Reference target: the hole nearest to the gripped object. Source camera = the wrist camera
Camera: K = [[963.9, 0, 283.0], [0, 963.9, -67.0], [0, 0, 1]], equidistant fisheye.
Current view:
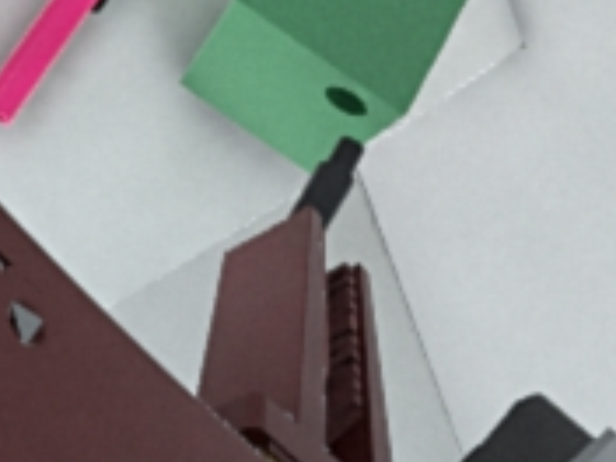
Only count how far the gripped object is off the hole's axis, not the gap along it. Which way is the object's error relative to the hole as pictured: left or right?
Right
